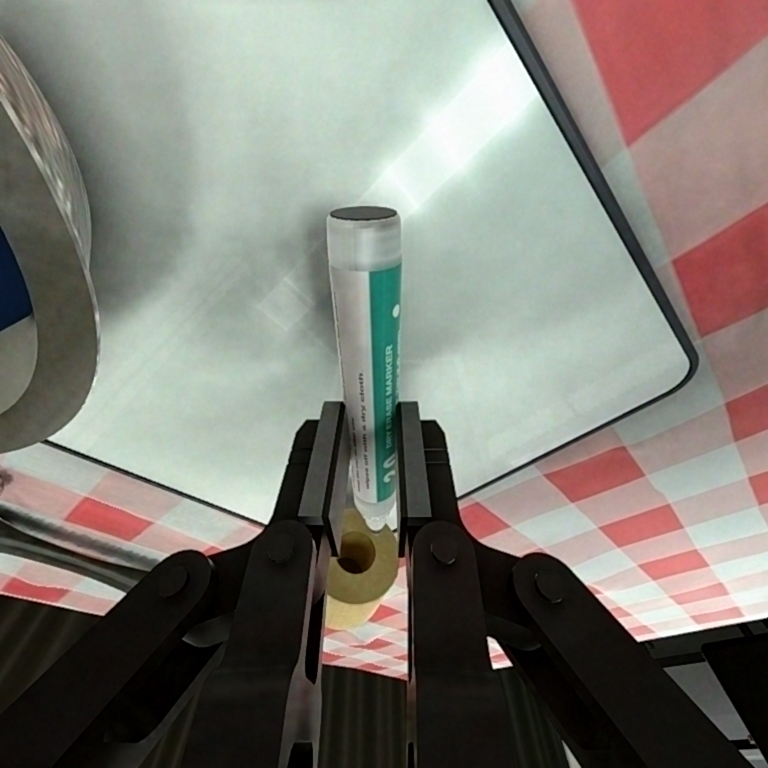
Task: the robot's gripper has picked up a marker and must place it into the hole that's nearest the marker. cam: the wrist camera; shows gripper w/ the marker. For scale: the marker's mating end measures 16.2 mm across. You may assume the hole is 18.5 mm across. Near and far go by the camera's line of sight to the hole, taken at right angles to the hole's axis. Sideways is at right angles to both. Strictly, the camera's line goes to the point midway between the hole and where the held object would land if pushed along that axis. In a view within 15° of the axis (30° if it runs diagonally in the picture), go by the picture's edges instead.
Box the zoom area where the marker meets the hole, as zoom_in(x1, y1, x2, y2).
zoom_in(300, 430, 460, 590)
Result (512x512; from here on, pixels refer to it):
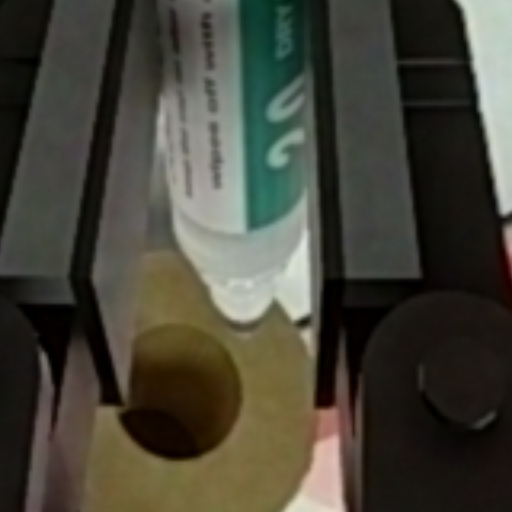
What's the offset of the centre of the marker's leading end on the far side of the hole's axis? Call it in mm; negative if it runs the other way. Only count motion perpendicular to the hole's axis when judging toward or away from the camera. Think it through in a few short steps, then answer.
Leading end at (245, 332), hole at (177, 389)
Gap along the axis ≈ 9.9 mm
Pushed straight in, it lands at (229, 364)
Its miss has a component of 45.8 px away from the camera
Scale that way ≈ 7.08 px/mm
Offset = 45.8 / 7.08 = 6.5 mm
=> 6.5
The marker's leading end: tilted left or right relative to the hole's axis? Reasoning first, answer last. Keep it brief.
Leading end at (245, 332)
50 mm back along its center line: (235, 91)
If it were straight, that would be at (347, 113)
The difference has a component of 111.8 px left
At about 9.34 px/mm, that's 111.8 / 9.34 = 12.0 mm
Its back end leans asin(12.0 / 50) = 14° that way, so its leading end points right
=> Right
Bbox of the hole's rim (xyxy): [111, 323, 242, 460]
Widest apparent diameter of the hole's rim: 138 px
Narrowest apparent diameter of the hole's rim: 130 px
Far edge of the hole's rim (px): (204, 330)
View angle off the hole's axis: 25°
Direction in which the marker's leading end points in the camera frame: [0.01, 0.80, 0.61]
